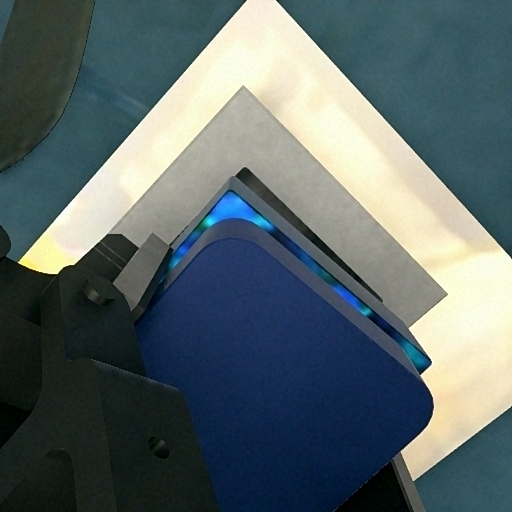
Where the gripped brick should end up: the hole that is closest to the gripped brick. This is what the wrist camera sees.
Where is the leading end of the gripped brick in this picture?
[245, 333]
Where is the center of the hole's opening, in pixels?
[247, 303]
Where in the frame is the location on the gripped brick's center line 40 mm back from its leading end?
[245, 418]
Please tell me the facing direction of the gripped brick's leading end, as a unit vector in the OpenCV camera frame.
[-0.02, -0.29, 0.96]
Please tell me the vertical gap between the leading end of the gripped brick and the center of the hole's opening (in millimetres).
29 mm
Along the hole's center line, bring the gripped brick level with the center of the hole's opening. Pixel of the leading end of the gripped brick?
[246, 293]
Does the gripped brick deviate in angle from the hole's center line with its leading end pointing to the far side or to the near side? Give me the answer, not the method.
Far side
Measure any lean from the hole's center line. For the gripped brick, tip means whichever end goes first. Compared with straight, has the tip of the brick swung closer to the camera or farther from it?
farther
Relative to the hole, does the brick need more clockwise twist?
Yes.
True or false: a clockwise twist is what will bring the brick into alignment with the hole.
True
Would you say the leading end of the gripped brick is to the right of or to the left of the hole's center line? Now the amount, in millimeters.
0 mm
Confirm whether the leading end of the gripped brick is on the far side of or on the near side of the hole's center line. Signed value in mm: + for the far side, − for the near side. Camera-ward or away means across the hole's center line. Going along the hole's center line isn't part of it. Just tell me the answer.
-4
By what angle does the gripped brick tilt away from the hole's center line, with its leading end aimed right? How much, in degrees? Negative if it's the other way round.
-0.5
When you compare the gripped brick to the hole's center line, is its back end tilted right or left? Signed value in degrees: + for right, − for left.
0.5
